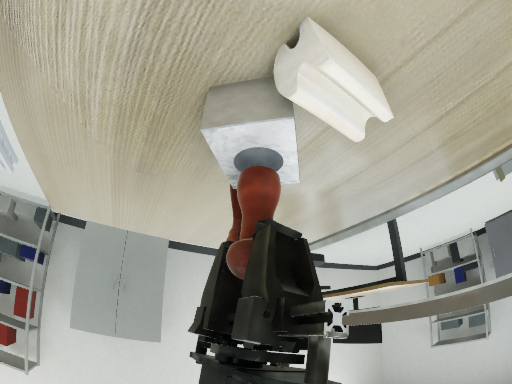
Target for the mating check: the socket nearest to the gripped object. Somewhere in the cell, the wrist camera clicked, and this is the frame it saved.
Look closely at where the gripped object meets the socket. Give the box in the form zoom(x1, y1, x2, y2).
zoom(180, 130, 290, 240)
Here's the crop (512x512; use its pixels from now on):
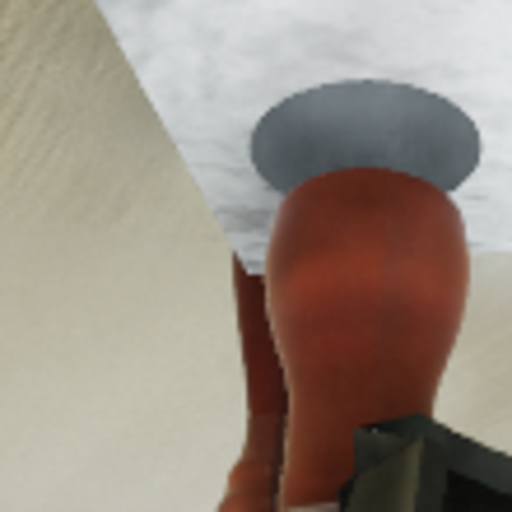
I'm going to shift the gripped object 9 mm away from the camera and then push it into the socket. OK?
No. That move goes the wrong way. Tilt the gripped object's rear end 2.2 degrees right and 4.7 degrees away from the camera, pivoting on its leading end. Shift the gripped object 9 mm toward the camera. Then guide it straight in.
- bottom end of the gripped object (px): (369, 224)
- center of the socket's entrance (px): (365, 152)
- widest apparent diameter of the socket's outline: 232 px
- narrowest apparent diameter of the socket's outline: 134 px
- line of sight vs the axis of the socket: 55.0 degrees
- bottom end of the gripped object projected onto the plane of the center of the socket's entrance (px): (369, 195)
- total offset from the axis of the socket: 9 mm
